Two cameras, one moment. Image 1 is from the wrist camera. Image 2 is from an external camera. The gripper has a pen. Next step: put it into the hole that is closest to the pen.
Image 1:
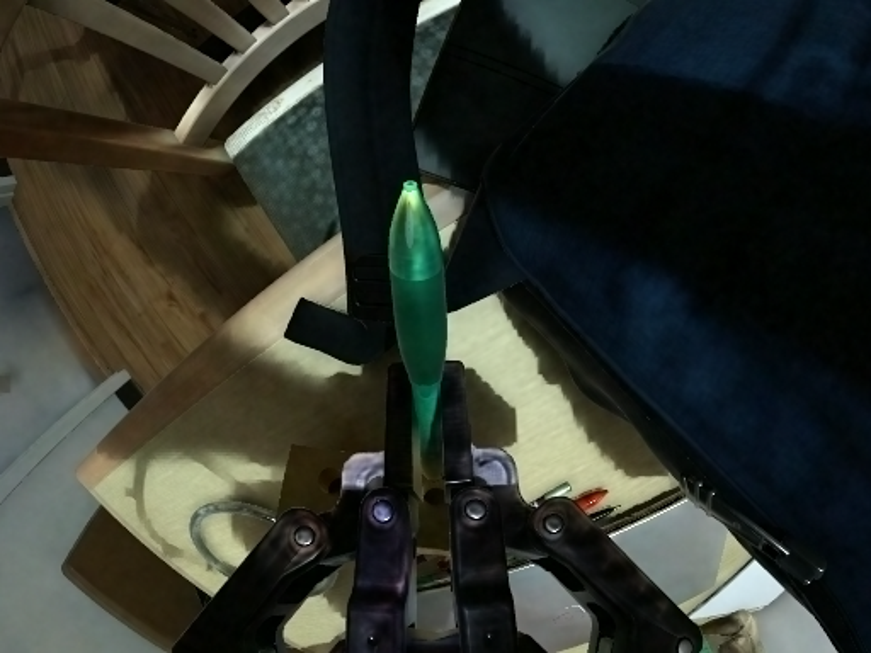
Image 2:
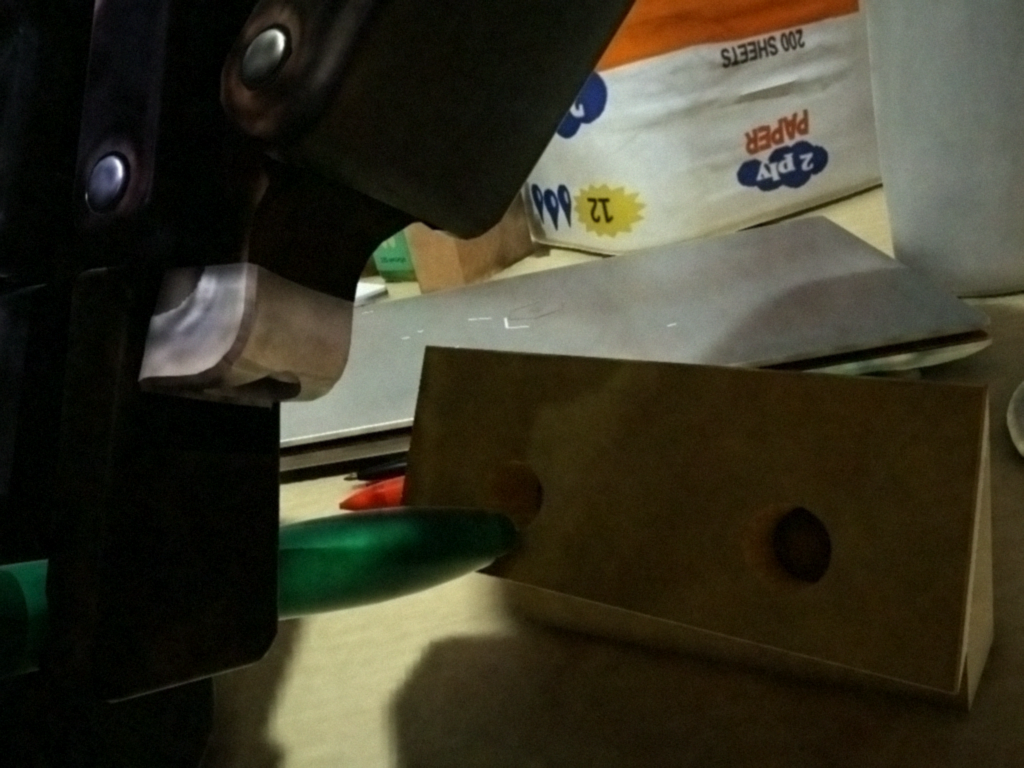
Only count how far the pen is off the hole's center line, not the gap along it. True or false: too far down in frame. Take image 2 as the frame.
True

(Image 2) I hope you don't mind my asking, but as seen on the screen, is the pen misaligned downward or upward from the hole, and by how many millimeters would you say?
Downward, 7.0 mm

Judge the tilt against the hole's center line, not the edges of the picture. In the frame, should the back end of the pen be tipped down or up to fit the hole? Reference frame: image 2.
up

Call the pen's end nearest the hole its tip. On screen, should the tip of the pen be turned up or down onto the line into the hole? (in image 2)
down

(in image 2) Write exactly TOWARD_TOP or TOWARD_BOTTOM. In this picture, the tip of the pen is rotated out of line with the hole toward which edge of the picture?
TOWARD_TOP
